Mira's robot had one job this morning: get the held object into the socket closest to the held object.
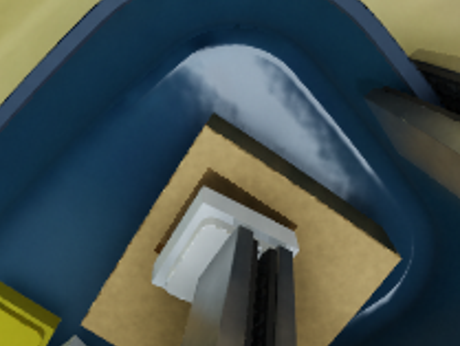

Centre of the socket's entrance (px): (224,238)
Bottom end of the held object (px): (223,248)
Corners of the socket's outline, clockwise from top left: (208,167), (298,225), (238,303), (153,251)
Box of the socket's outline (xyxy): [153, 167, 298, 303]
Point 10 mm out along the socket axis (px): (222,250)
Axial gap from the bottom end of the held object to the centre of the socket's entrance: 8 mm
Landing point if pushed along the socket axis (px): (224,238)
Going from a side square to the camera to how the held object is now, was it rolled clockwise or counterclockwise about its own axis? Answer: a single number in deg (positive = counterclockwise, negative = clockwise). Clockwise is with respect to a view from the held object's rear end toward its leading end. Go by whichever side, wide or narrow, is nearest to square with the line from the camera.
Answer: -32
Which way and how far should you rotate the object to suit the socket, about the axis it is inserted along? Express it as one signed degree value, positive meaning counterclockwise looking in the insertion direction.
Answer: -2°
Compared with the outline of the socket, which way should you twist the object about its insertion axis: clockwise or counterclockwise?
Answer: Twist it clockwise.
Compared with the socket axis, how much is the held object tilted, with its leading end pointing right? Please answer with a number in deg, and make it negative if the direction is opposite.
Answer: -7
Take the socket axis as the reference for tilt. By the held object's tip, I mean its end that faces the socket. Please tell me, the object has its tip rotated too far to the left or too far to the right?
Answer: Too far to the left.
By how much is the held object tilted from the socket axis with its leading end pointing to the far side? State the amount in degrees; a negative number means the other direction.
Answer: -12
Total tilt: 14 degrees
